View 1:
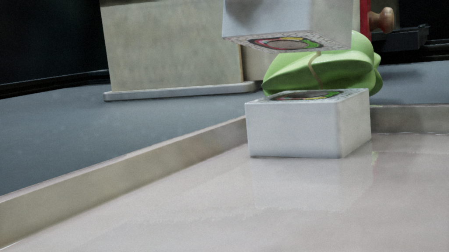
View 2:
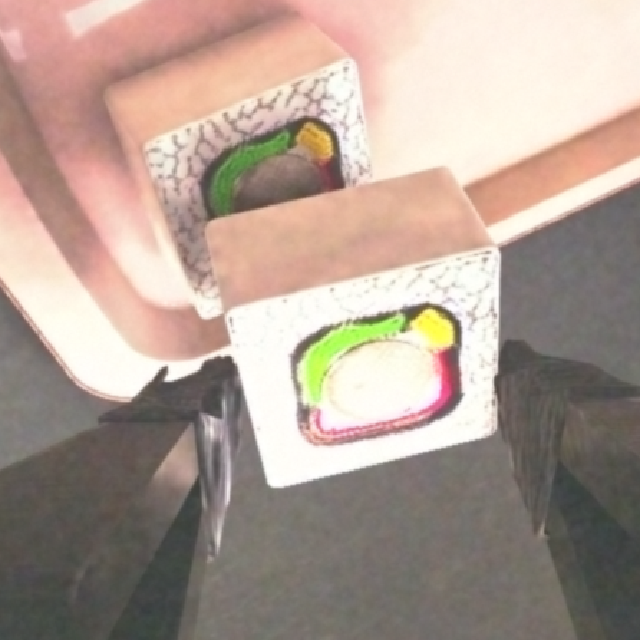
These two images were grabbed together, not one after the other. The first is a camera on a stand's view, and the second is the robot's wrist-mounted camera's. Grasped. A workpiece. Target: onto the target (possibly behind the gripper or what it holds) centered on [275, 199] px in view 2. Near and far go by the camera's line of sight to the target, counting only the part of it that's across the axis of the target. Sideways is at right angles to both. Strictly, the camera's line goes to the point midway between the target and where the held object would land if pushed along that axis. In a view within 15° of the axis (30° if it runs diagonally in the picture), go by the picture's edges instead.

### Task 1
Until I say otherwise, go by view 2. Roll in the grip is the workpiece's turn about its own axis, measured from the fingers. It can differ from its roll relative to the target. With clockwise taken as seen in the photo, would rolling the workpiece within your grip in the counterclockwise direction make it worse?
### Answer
Yes
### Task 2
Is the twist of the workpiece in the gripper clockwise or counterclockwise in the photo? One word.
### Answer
counterclockwise
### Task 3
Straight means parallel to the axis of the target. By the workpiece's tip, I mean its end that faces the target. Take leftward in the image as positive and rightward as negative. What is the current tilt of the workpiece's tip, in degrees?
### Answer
-12°
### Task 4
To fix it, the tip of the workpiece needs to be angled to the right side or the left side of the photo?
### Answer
It needs to be angled to the left side.
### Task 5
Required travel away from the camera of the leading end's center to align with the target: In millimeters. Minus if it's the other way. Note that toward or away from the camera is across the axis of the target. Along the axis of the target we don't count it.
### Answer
-6.5
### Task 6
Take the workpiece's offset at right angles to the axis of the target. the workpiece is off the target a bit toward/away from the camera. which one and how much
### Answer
away, 6.5 mm
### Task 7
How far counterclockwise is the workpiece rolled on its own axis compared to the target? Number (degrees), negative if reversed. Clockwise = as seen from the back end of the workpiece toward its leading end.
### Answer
-3
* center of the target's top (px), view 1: [307, 94]
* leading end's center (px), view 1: [287, 45]
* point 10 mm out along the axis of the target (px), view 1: [306, 68]
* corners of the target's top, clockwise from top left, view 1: [241, 102], [284, 89], [370, 86], [337, 100]
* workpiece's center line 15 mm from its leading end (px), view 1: [289, 6]
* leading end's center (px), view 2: [341, 289]
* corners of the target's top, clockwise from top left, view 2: [138, 146], [358, 54], [386, 241], [203, 326]
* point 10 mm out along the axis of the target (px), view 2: [301, 230]
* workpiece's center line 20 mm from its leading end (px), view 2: [373, 375]
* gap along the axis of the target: 19.2 mm
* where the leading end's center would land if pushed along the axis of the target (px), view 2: [290, 227]
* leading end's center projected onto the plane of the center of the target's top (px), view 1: [291, 94]
